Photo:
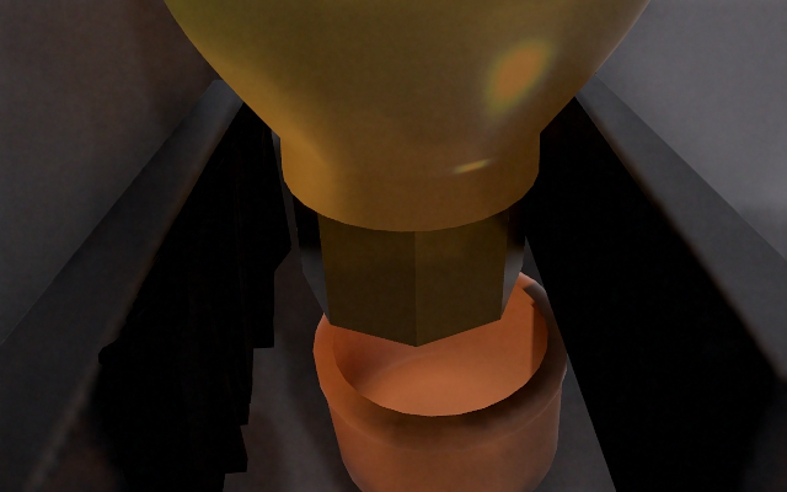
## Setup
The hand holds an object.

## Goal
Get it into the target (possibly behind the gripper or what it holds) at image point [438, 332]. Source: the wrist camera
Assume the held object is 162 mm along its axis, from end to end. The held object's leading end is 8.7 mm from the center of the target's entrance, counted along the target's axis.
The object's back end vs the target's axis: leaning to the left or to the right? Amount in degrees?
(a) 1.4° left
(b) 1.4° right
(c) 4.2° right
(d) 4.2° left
c
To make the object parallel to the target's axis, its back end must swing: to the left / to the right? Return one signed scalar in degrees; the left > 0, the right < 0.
4.2
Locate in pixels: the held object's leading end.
(412, 269)
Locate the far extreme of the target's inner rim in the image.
(431, 266)
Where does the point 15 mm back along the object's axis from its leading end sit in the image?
(411, 158)
